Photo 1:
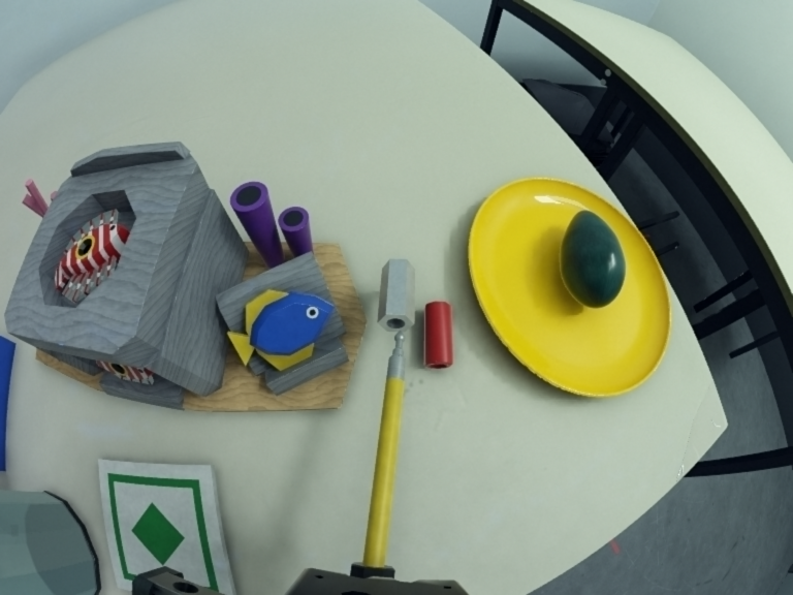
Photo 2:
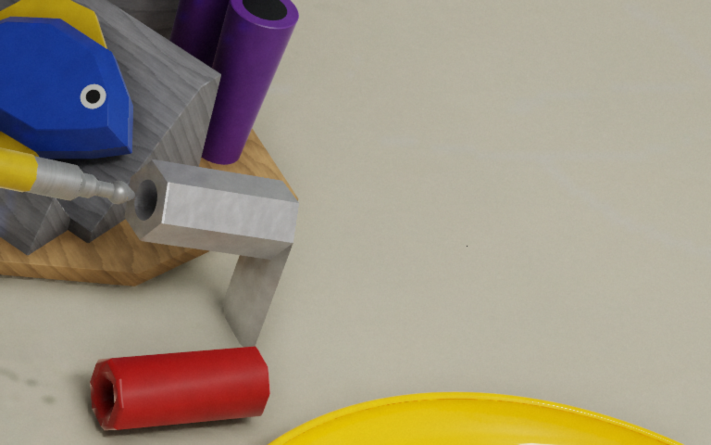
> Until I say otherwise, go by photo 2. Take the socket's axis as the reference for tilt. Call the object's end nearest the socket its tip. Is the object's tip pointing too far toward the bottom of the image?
Yes
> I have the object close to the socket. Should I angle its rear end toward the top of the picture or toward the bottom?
Bottom
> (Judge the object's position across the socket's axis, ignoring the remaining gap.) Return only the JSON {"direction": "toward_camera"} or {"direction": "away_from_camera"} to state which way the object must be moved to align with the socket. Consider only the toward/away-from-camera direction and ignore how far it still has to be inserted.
{"direction": "away_from_camera"}
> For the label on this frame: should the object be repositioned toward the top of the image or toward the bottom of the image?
Bottom
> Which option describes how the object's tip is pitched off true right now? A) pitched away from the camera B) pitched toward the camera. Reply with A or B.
B
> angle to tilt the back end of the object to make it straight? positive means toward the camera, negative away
+2.4°
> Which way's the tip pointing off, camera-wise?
Toward the camera.
